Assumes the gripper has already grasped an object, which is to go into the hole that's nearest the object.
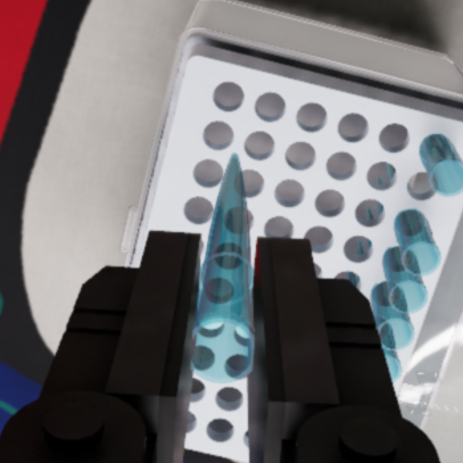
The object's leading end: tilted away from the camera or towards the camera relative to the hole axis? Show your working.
If it were straight, the object would be seen about 22° from end-on
It's seen about 20° from end-on
Its back end leans 22 - 20 = 2° towards the camera, so its leading end points away from the camera
So: away

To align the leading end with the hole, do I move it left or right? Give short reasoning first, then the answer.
Leading end at (234, 156), hole at (228, 96)
Gap along the axis ≈ 42.4 mm
Pushed straight in, it lands at (241, 91)
Its miss has a component of 12.1 px right
Scale that way ≈ 4.09 px/mm
Offset = 12.1 / 4.09 = 3.0 mm
So: left

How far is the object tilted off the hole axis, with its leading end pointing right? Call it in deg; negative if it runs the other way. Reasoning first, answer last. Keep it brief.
Leading end at (234, 156)
50 mm back along its center line: (227, 271)
If it were straight, that would be at (221, 284)
The difference has a component of 4.4 px right
At about 6.87 px/mm, that's 4.4 / 6.87 = 0.6 mm
Its back end leans asin(0.6 / 50) = 1° that way, so its leading end points left
So: -1

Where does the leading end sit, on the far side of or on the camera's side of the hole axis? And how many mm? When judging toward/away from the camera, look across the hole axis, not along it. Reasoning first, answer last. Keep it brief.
Leading end at (234, 156), hole at (228, 96)
Gap along the axis ≈ 42.4 mm
Pushed straight in, it lands at (241, 91)
Its miss has a component of 6.8 px towards the camera
Scale that way ≈ 3.89 px/mm
Offset = 6.8 / 3.89 = 1.7 mm
So: camera's side, 1.7 mm

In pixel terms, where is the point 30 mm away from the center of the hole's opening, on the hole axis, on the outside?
(222, 140)

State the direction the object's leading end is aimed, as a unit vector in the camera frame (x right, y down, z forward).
[0.00, -0.25, 0.97]

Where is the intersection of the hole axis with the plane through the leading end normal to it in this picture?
(218, 162)
